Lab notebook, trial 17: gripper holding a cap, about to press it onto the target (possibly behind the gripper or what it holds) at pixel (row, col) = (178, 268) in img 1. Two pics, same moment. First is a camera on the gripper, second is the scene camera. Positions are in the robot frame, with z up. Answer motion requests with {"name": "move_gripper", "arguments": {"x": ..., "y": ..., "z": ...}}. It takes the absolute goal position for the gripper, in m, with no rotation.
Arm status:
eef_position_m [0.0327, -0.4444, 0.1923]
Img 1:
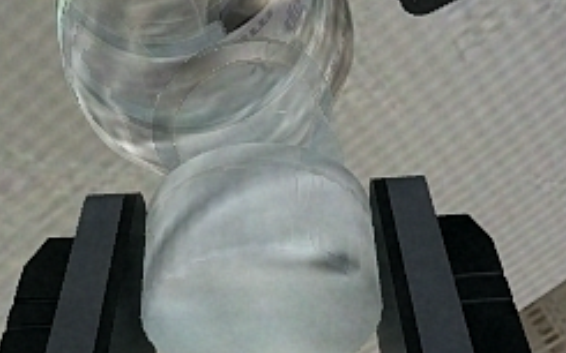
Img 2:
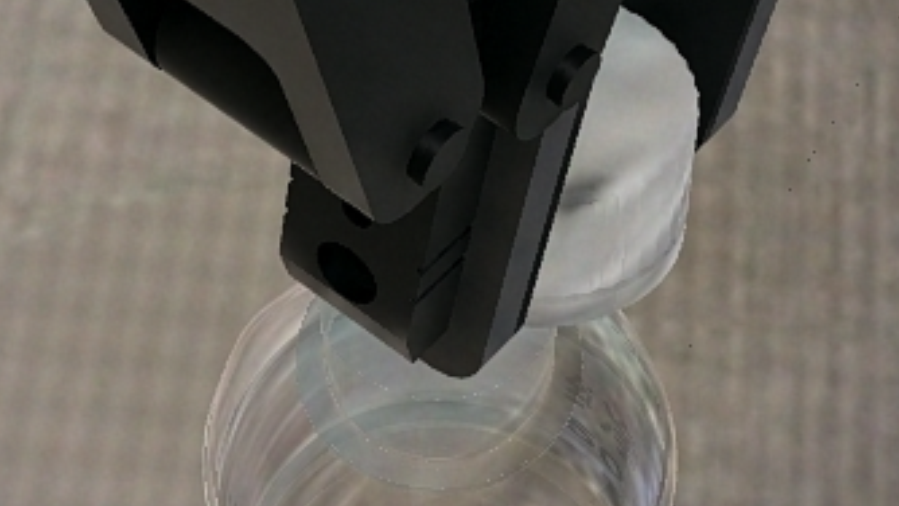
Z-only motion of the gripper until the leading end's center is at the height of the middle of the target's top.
{"name": "move_gripper", "arguments": {"x": 0.0327, "y": -0.4444, "z": 0.1751}}

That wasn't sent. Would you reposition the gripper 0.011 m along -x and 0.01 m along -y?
{"name": "move_gripper", "arguments": {"x": 0.0217, "y": -0.4544, "z": 0.1923}}
